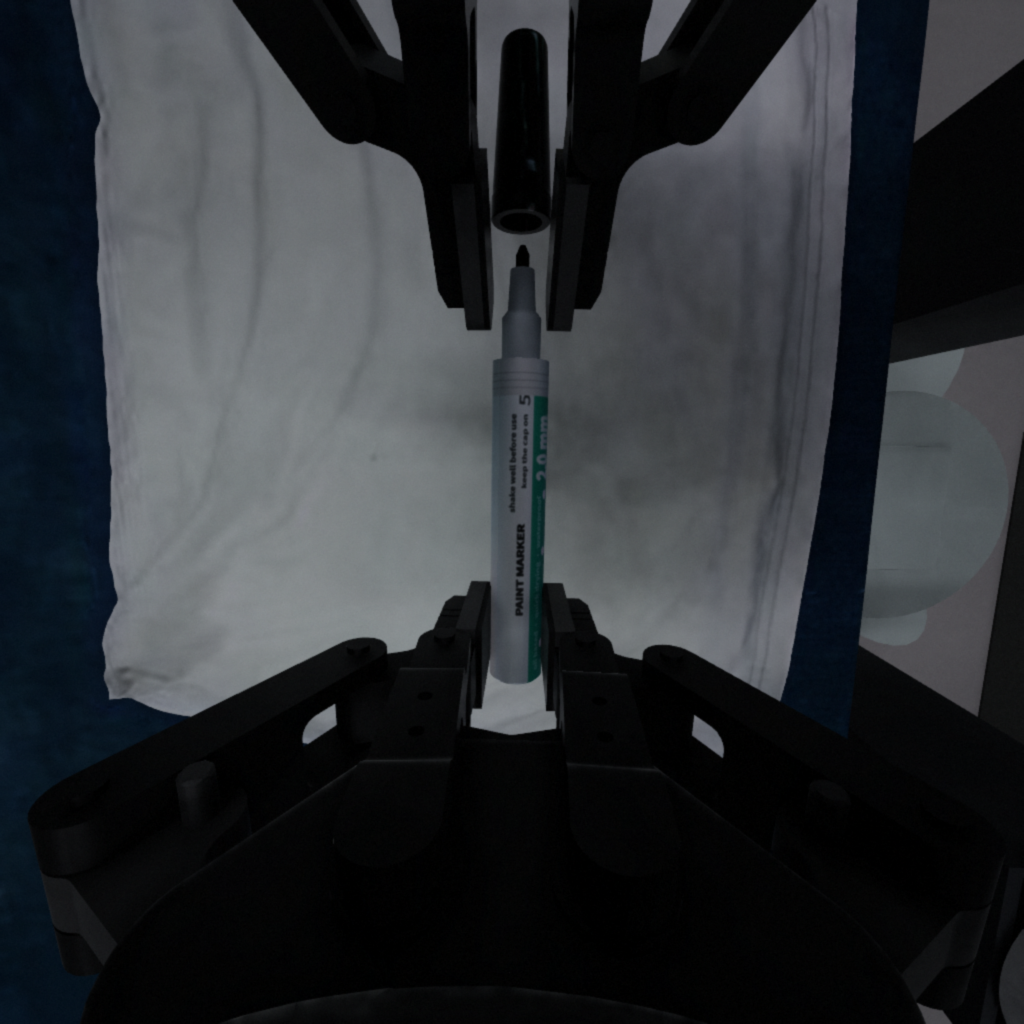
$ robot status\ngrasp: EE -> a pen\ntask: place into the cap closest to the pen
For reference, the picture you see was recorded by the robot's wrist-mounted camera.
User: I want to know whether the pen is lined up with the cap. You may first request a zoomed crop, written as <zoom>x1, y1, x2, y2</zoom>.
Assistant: <zoom>430, 180, 620, 370</zoom>
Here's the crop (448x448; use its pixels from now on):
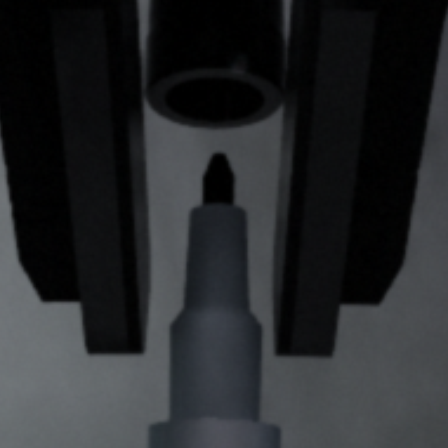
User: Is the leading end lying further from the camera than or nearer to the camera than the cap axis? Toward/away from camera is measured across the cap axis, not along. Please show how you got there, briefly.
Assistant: Leading end at (219, 154), cap at (214, 100)
Gap along the axis ≈ 5.3 mm
Pushed straight in, it lands at (220, 106)
Its miss has a component of 6.6 px further from the camera
Scale that way ≈ 3.81 px/mm
Offset = 6.6 / 3.81 = 1.7 mm
Answer: further
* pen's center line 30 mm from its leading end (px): (214, 416)
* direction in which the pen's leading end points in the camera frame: [0.02, -0.99, -0.15]
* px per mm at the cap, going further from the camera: 3.9
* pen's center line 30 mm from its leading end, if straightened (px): (213, 415)
